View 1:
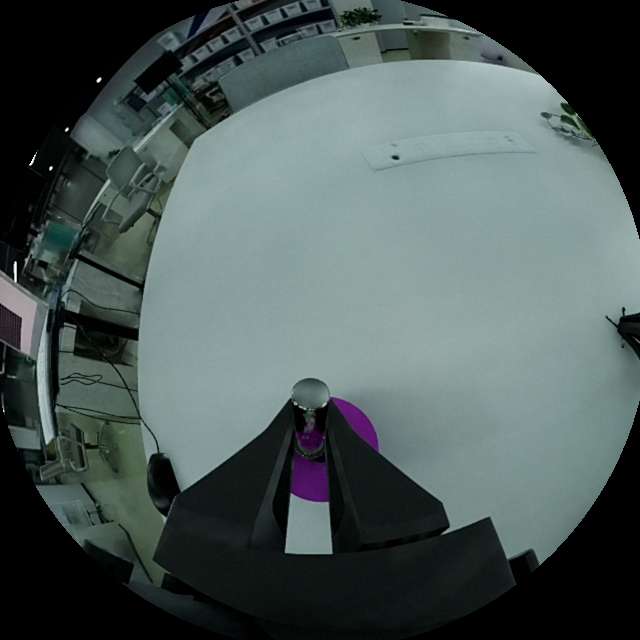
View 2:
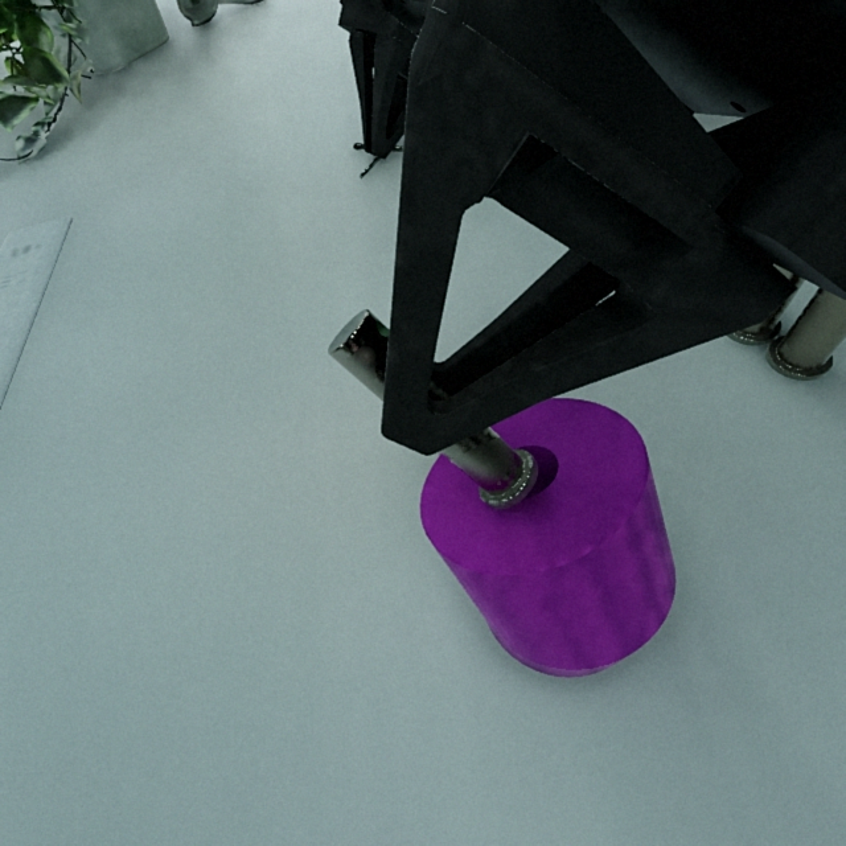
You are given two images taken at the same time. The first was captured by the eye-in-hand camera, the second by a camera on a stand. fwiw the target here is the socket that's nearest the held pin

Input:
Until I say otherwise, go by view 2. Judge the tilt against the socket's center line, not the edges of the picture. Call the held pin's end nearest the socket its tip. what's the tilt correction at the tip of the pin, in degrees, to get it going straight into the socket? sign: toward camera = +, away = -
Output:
-4°

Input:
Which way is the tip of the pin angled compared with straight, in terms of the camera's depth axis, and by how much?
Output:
Toward the camera, 4°

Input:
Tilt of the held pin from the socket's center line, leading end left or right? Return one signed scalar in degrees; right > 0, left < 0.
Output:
17

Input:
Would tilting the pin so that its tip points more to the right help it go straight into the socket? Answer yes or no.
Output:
no

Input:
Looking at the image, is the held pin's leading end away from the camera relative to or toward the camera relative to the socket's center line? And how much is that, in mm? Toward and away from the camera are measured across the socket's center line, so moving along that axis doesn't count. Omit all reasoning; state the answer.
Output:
Toward, 7.2 mm

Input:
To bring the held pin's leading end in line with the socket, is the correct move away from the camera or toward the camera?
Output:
Away
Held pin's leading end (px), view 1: (310, 444)
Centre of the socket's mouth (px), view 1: (322, 449)
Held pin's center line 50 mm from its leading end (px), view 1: (310, 410)
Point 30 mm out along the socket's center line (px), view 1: (324, 450)
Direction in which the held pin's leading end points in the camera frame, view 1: [-0.04, 0.75, 0.66]
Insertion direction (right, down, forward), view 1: [-0.02, 0.52, 0.85]
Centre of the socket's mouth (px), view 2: (522, 471)
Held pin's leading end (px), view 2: (511, 481)
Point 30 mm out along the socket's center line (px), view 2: (488, 398)
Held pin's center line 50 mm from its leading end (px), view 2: (390, 370)
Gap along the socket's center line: 4.8 mm
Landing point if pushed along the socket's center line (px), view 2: (516, 492)
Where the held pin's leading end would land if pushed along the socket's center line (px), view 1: (310, 444)
